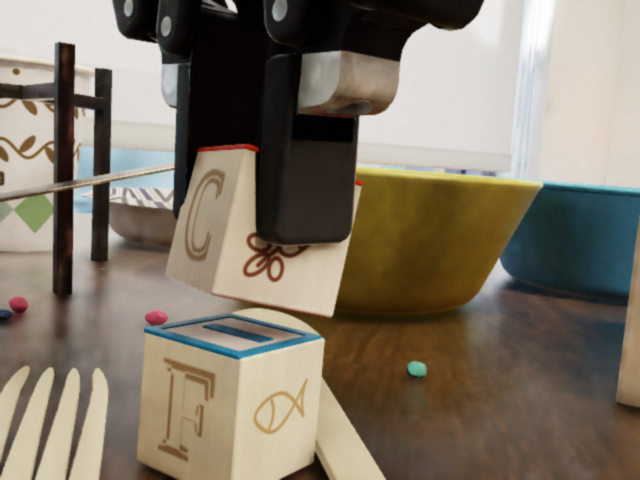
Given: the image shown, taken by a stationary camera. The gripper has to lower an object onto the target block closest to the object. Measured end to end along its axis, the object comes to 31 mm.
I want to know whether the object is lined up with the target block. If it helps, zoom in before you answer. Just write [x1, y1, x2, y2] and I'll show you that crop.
[50, 130, 400, 480]
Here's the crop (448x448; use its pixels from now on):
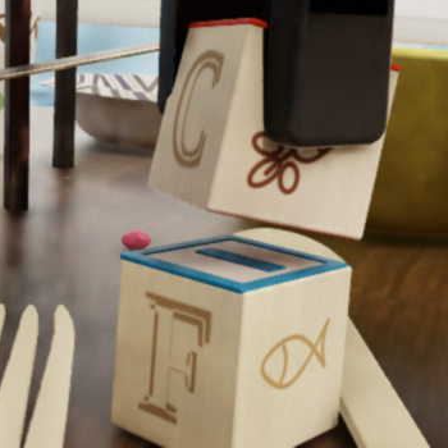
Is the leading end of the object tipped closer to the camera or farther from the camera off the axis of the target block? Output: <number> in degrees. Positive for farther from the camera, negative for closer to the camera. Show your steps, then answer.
Leading end at (251, 212)
10 mm back along its center line: (264, 157)
If it were straight, that would be at (255, 156)
The difference has a component of 1.0 px farther from the camera
At about 0.79 px/mm, that's 1.0 / 0.79 = 1.3 mm
Its back end leans asin(1.3 / 10) = 7° that way, so its leading end points closer to the camera
Final answer: -7
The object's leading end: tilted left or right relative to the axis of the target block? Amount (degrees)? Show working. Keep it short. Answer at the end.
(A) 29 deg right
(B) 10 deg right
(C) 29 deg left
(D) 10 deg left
Leading end at (251, 212)
10 mm back along its center line: (264, 157)
If it were straight, that would be at (255, 156)
The difference has a component of 9.7 px right
At about 5.75 px/mm, that's 9.7 / 5.75 = 1.7 mm
Its back end leans asin(1.7 / 10) = 10° that way, so its leading end points left
Final answer: D
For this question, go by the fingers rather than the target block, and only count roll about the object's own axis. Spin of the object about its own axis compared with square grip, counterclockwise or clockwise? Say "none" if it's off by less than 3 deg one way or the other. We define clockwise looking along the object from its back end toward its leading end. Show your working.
Across its leading end, its midline runs from (173, 197) to (321, 226)
Square in the fingers, that would run from (181, 200) to (312, 223)
So it's rolled about 11° clockwise
Final answer: Clockwise
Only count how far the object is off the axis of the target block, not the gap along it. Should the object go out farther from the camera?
No
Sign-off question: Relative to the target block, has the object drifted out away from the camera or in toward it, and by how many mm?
Out away from the camera, 2.0 mm
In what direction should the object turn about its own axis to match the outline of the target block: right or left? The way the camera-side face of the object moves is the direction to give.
Right
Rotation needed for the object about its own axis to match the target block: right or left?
Right
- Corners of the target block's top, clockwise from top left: (117, 252), (229, 231), (353, 262), (247, 291)
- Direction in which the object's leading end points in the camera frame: [-0.23, 0.97, -0.03]
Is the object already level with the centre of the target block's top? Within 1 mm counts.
No
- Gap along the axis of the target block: 7.6 mm
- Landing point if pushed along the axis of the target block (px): (248, 255)
